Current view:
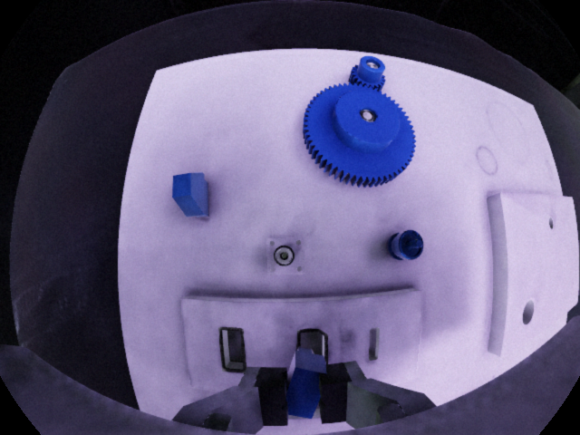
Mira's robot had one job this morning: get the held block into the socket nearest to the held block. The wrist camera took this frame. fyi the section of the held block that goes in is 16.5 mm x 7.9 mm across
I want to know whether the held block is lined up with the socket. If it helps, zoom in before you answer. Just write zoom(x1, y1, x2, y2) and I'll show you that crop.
zoom(240, 300, 340, 400)
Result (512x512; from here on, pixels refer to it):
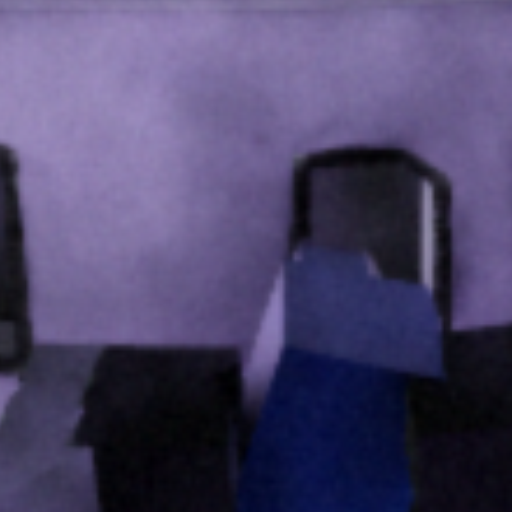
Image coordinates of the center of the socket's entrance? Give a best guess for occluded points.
(372, 267)
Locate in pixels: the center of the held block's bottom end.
(317, 325)
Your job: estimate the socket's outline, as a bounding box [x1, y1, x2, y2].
[309, 164, 434, 363]
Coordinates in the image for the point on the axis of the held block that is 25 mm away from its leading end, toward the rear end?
(326, 477)
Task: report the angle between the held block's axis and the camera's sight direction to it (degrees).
27 deg
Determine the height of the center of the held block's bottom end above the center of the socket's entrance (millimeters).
2.7 mm
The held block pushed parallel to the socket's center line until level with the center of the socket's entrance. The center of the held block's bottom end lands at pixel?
(316, 312)
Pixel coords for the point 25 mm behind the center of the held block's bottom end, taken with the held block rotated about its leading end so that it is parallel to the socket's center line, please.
(328, 476)
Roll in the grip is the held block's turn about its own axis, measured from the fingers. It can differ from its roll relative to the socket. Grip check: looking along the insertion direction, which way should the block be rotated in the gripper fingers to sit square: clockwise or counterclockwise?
Counterclockwise
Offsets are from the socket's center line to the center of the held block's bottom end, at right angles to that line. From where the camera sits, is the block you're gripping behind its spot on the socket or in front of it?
Behind
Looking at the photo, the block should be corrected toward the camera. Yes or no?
Yes
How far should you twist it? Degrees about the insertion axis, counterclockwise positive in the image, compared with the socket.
+16
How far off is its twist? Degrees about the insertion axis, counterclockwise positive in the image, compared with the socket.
-16
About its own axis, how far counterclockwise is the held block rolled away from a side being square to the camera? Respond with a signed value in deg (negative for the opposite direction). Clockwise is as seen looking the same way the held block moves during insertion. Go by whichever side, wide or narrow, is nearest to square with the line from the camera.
-18
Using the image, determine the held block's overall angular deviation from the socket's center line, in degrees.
0 deg
